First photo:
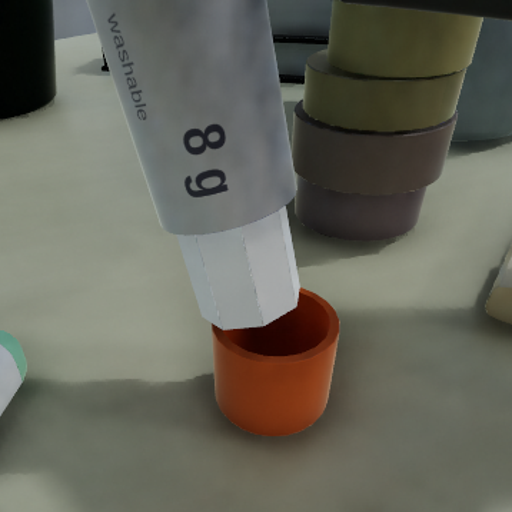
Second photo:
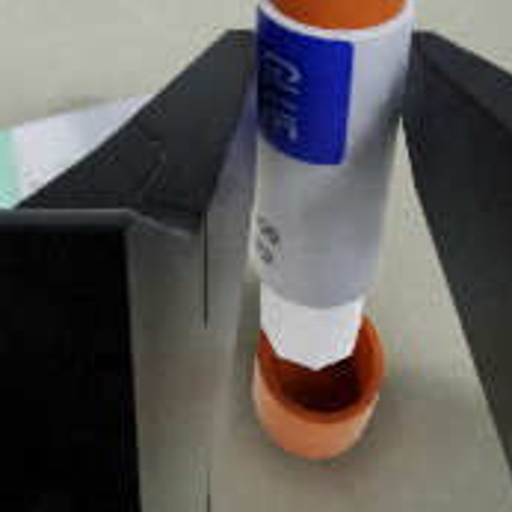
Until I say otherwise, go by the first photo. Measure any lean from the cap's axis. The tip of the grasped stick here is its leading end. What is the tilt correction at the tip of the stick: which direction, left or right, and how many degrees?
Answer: Left, 13°
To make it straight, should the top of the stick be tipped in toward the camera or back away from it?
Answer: It should be tipped 6 degrees in toward the camera.
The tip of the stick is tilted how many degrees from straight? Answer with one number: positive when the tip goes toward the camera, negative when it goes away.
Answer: +6°
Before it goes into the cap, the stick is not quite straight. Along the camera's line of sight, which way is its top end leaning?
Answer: Away from the camera
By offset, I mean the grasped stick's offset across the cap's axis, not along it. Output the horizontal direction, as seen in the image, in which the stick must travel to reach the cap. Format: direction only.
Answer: right
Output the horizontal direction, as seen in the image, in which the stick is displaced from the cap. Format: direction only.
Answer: left
